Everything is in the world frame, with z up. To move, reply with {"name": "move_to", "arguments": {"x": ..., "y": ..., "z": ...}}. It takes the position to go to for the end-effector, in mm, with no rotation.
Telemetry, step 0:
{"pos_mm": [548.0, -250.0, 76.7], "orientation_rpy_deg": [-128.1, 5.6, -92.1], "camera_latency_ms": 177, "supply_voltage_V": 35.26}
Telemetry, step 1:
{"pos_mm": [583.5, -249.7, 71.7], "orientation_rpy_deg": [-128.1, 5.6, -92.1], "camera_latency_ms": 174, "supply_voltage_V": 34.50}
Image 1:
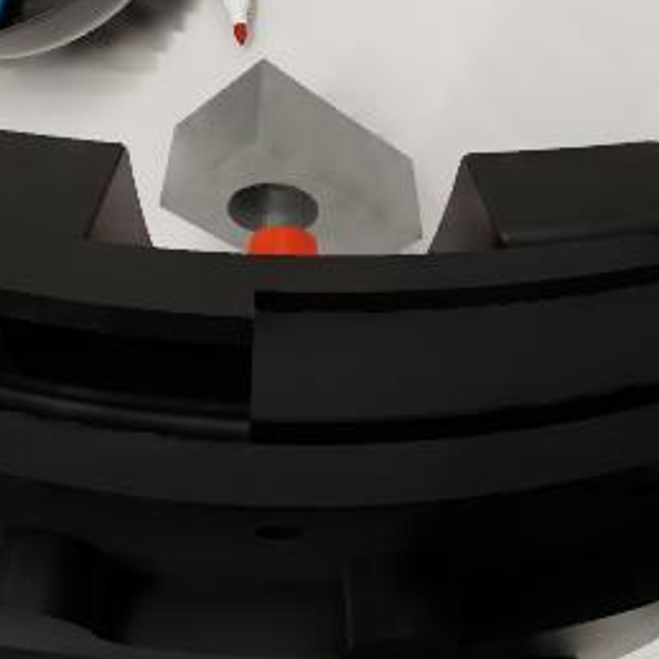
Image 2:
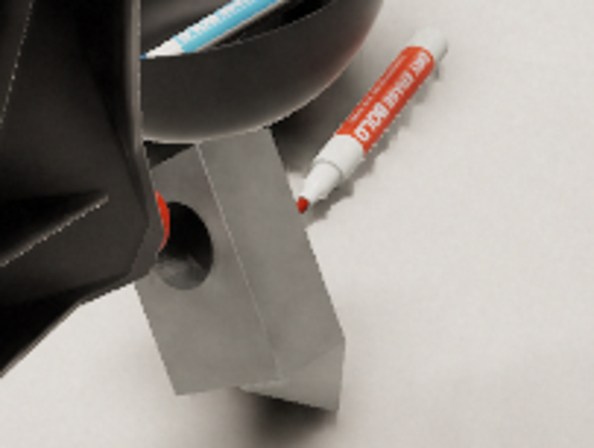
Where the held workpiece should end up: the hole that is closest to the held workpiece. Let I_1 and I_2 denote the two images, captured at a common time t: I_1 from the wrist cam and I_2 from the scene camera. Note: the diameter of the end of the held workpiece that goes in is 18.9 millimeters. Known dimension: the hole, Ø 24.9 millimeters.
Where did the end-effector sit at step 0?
[548.0, -250.0, 76.7]
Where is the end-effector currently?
[583.5, -249.7, 71.7]
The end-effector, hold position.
{"name": "move_to", "arguments": {"x": 583.5, "y": -249.7, "z": 71.7}}
